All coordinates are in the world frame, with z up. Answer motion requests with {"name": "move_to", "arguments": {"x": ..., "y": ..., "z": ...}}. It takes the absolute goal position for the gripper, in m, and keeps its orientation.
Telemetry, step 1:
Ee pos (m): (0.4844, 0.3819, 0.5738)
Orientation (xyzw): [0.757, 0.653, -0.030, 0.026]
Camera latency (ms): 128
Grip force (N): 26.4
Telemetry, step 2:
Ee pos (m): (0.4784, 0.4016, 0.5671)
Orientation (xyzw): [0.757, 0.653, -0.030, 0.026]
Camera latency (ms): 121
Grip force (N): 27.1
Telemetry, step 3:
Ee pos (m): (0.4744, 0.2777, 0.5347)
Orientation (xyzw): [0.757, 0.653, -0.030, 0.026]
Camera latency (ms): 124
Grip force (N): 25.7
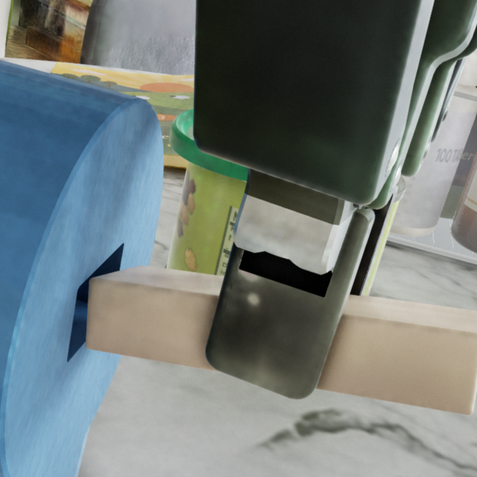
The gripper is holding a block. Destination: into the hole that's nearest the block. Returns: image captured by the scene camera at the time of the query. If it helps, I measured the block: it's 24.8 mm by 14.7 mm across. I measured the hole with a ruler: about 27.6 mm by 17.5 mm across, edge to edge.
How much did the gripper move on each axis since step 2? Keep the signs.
(-0.0040, -0.1239, -0.0324)

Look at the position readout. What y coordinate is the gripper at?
0.2777

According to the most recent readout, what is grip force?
25.7 N
